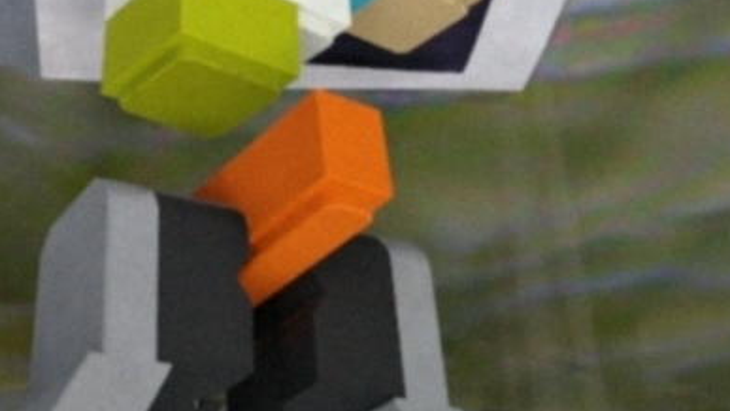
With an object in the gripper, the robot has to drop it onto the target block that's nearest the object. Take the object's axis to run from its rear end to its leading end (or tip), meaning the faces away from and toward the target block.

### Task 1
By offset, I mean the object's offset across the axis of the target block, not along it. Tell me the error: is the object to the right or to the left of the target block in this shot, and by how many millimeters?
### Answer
To the right, 5.7 millimeters
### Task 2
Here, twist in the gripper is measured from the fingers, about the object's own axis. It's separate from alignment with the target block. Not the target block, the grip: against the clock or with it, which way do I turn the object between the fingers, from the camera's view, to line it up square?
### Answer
against
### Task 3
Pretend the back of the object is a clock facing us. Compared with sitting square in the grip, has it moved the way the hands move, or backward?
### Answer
It has moved the way the hands move, 6°.
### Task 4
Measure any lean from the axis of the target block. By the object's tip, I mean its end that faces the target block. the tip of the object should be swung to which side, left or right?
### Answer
right
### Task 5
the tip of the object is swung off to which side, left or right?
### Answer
left
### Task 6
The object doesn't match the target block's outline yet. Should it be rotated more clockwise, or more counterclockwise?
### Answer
It should be rotated more clockwise.
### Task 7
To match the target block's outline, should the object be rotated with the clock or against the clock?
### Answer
with
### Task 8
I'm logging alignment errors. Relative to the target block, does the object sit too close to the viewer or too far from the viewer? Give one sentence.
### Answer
It sits too close to the viewer.
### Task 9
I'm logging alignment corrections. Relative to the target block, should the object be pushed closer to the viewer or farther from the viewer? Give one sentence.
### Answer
It should be pushed farther from the viewer.
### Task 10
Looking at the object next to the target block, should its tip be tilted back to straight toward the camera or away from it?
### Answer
Its tip should be tilted back toward the camera.
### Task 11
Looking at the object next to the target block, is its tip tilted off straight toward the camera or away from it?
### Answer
Its tip is tilted off away from the camera.
